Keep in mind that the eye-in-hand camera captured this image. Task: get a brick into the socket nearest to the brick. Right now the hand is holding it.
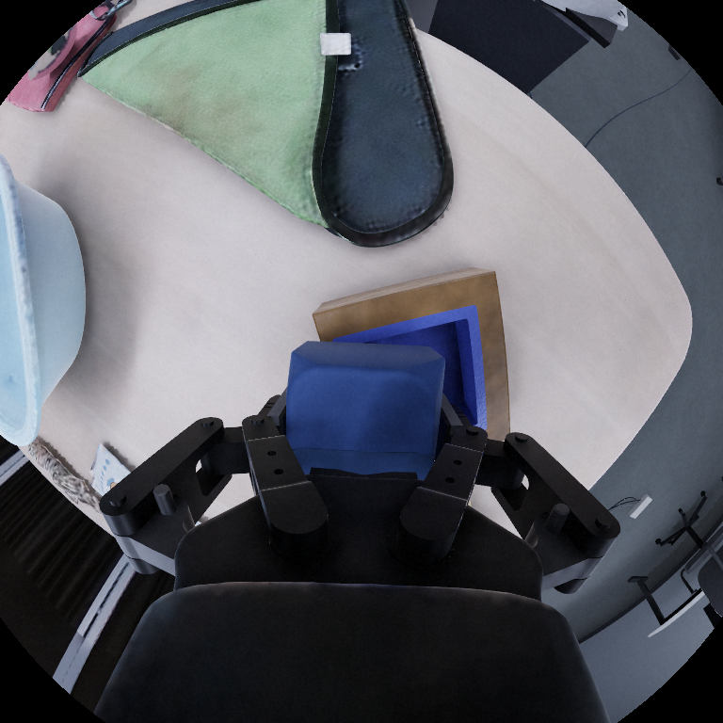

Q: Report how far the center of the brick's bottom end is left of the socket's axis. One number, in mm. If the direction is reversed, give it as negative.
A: 30.6

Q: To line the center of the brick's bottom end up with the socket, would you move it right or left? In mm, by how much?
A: right, 30.6 mm

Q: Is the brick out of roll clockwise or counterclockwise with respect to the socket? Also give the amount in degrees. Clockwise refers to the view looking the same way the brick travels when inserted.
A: clockwise, 17 deg

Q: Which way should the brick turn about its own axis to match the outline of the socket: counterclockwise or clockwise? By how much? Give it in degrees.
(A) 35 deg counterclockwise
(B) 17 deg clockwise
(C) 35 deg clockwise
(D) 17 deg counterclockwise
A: D

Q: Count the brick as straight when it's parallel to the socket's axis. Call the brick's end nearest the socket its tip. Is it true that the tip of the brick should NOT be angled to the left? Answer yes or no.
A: yes

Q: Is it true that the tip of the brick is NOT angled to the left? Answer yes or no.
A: no

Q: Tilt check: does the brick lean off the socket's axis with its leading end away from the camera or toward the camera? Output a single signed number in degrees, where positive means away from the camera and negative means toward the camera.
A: 8

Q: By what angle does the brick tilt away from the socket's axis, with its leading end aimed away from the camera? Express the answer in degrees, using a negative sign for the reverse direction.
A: 8
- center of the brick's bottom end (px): (365, 404)
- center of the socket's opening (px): (419, 389)
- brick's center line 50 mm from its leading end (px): (364, 448)
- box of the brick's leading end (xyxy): [305, 340, 430, 459]
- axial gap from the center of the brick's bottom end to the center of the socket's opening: 8.0 mm
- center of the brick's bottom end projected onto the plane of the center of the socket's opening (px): (365, 397)
